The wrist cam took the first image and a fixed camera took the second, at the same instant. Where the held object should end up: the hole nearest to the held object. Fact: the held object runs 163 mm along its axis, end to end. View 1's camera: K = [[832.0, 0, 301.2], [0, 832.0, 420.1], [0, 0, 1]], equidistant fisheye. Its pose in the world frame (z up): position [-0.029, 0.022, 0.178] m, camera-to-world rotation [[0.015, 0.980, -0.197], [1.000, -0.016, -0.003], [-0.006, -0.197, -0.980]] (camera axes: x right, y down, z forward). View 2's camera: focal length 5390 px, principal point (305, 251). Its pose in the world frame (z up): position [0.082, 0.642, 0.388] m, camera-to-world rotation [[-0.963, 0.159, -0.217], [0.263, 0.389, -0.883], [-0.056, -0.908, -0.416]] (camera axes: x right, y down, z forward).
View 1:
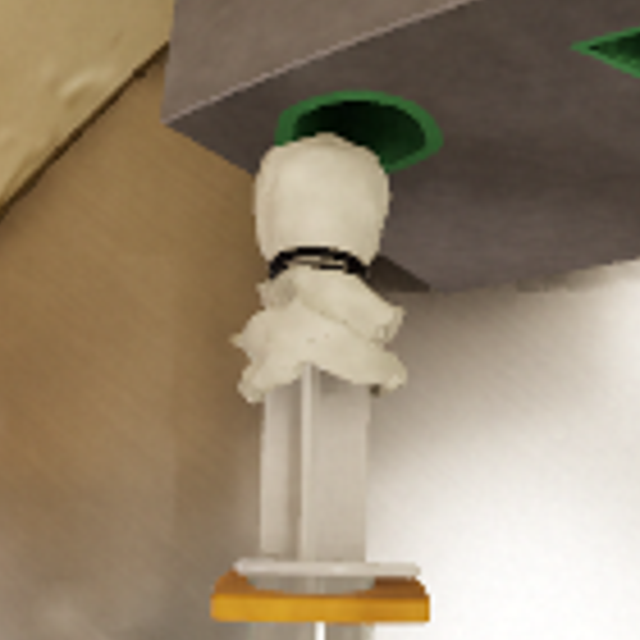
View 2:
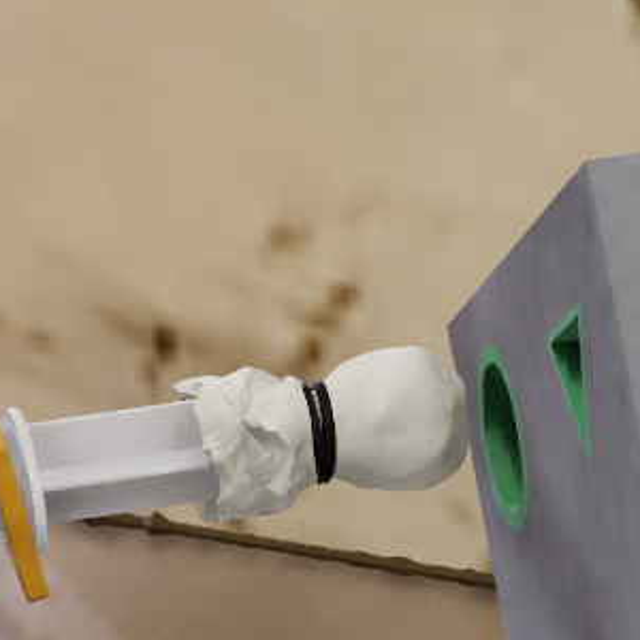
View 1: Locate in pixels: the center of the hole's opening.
(358, 136)
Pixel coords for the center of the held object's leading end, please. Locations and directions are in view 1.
(323, 150)
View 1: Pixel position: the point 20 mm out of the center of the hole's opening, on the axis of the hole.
(358, 258)
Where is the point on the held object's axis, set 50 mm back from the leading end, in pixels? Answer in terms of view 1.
(316, 495)
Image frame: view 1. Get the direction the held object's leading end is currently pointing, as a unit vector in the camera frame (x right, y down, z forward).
[0.02, -0.98, 0.20]
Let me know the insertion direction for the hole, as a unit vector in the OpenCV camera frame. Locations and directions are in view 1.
[0.02, -0.98, 0.20]
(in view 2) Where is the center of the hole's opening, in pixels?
(502, 439)
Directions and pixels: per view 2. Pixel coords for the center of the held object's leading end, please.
(464, 412)
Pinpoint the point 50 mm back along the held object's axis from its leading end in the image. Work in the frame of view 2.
(94, 468)
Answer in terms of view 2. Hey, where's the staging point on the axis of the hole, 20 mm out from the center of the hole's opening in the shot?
(355, 461)
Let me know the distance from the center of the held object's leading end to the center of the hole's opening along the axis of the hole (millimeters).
3.7 mm
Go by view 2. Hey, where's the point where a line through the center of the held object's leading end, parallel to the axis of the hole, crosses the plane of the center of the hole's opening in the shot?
(491, 408)
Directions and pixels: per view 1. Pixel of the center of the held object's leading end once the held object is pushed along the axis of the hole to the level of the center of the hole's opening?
(323, 129)
